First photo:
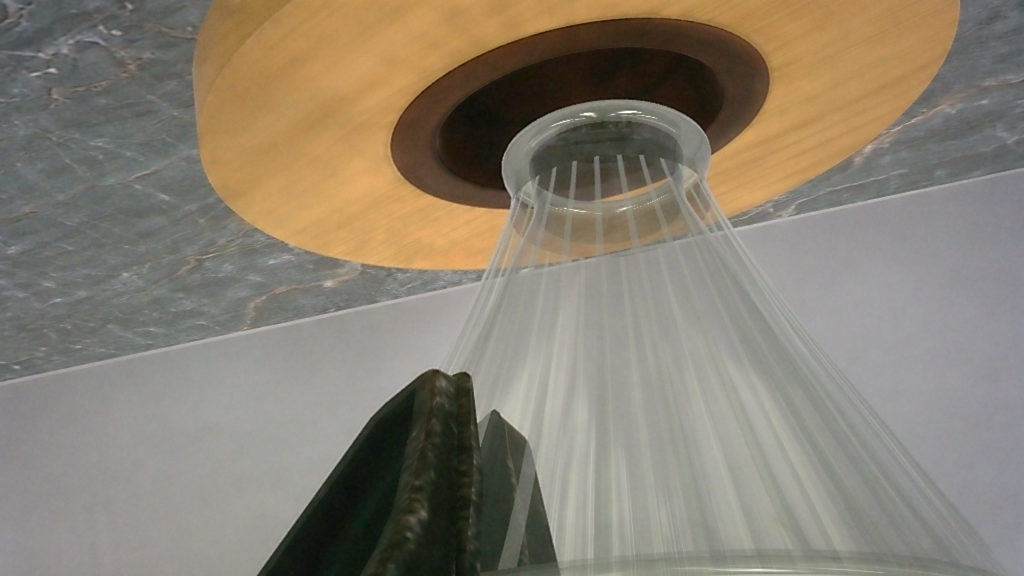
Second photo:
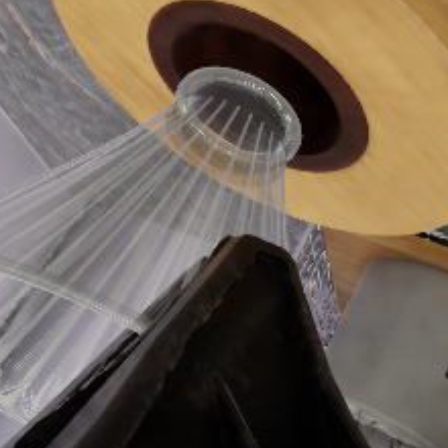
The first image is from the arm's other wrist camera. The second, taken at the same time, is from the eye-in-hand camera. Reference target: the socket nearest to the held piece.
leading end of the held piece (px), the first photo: (605, 157)
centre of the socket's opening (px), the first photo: (580, 127)
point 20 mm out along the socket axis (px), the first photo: (604, 240)
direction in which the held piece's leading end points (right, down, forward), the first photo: [-0.04, -0.89, 0.46]
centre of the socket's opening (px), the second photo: (254, 94)
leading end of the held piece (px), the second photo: (239, 115)
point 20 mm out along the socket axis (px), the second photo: (215, 156)
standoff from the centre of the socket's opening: 5.1 mm
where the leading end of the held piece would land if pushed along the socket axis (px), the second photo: (249, 100)
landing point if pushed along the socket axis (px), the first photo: (599, 130)
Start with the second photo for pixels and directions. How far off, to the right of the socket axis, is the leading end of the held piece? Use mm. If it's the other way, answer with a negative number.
-0.2
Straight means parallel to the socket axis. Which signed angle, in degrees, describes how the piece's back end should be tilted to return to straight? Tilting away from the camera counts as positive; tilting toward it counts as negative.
+9°
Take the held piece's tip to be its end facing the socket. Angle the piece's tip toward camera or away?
toward
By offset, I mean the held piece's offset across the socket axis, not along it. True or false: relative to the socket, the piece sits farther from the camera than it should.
True
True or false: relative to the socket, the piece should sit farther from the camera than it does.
False
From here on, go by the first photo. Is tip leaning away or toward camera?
away
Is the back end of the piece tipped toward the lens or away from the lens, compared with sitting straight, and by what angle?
Toward the lens, 8°
